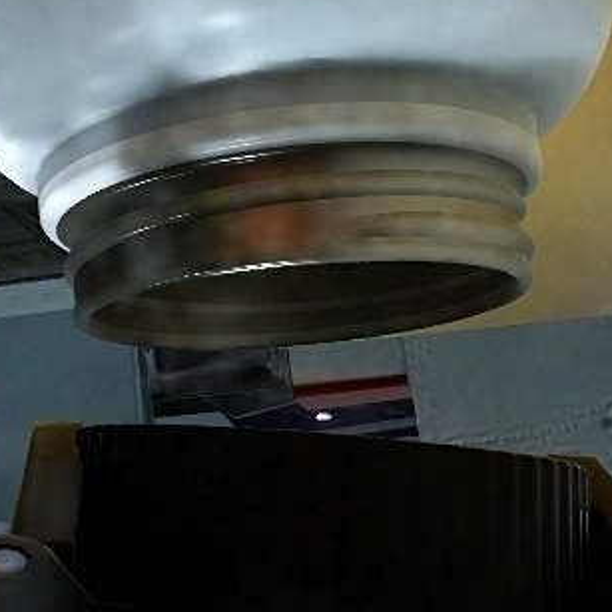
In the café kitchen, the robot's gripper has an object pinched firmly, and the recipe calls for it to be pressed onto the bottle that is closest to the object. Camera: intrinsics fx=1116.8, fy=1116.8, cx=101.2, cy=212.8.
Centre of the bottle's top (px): (297, 313)
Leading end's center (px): (320, 448)
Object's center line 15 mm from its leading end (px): (316, 561)
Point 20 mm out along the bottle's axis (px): (314, 471)
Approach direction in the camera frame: [-0.06, -0.96, 0.27]
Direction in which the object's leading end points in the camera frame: [0.09, -0.97, 0.24]
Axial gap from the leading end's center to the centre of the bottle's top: 16.4 mm
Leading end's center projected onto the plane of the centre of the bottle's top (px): (307, 331)
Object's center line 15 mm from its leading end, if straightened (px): (333, 562)
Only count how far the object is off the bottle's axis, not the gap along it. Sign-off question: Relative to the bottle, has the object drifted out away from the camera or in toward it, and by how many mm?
Out away from the camera, 15.7 mm
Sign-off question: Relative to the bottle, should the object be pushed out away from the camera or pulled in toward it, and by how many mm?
In toward the camera, 15.7 mm
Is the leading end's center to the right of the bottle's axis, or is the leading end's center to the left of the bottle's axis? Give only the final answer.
Right
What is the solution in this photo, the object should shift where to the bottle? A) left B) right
A
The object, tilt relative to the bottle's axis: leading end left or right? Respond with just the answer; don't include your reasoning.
Right
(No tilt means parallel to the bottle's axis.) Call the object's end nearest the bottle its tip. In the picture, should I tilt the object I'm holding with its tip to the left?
Yes
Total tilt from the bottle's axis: 9°
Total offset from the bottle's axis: 15.7 mm
